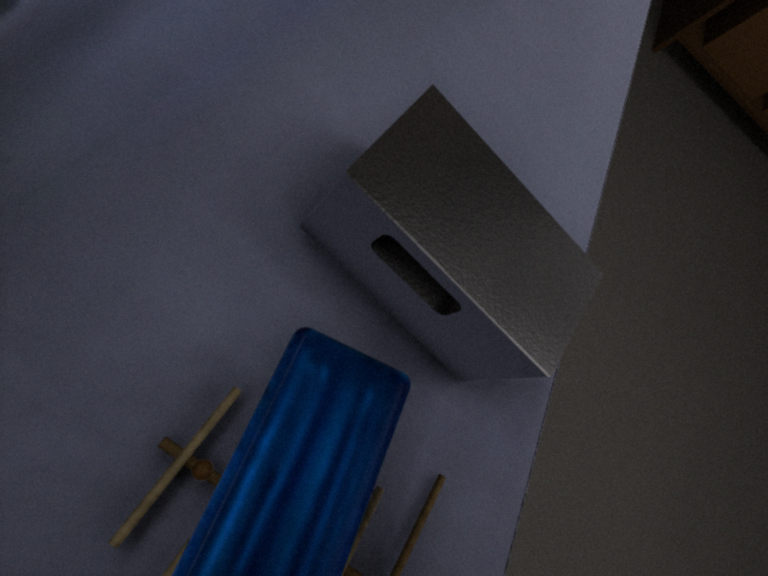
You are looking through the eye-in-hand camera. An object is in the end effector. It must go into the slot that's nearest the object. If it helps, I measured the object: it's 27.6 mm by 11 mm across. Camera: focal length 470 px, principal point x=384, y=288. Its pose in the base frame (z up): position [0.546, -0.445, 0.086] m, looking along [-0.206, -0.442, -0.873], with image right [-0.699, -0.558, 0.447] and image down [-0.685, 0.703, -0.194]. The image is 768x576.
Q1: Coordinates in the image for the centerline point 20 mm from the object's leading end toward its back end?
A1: x=316, y=441

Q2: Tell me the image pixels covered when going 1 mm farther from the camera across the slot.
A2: 1.9

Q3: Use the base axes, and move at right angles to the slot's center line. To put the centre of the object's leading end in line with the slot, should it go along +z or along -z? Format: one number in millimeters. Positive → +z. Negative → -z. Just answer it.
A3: -8.3

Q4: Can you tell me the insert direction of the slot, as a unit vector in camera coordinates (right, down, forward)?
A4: [0.56, -0.70, 0.44]

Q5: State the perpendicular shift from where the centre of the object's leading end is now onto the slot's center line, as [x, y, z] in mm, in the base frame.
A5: [-2.9, 0.0, -8.3]

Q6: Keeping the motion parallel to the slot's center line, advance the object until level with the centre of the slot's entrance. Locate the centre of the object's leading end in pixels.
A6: x=424, y=261

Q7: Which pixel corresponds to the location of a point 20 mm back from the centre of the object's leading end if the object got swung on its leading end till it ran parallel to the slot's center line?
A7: x=296, y=429

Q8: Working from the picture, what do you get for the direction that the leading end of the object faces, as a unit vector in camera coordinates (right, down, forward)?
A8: [0.36, -0.84, 0.41]

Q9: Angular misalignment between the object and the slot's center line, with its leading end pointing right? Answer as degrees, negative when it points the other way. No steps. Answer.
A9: -14

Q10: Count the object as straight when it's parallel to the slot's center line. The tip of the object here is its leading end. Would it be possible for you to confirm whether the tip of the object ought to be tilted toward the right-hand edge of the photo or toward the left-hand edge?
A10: It ought to be tilted toward the right-hand edge.

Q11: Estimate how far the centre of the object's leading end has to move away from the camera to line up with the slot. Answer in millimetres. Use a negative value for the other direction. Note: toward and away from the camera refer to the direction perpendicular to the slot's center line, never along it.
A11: 8.8

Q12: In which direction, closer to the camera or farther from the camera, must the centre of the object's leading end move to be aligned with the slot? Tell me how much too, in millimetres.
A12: 8.8 mm farther

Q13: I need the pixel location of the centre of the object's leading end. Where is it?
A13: x=354, y=352

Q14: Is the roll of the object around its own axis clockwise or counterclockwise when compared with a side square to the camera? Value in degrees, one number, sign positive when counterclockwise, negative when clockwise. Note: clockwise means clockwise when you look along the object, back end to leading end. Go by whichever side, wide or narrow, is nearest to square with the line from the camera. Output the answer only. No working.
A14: -8

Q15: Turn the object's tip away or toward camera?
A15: away

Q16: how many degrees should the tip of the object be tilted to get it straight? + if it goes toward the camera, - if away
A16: -2°

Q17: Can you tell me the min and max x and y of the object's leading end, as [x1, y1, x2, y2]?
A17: [296, 320, 416, 381]

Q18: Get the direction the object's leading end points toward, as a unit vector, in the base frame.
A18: [0.24, -0.97, -0.03]

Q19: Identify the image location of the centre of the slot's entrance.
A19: x=415, y=276

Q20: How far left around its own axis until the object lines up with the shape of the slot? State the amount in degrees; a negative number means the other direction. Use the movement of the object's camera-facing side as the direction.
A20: -11

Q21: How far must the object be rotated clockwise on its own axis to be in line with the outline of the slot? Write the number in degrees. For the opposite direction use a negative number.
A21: 11
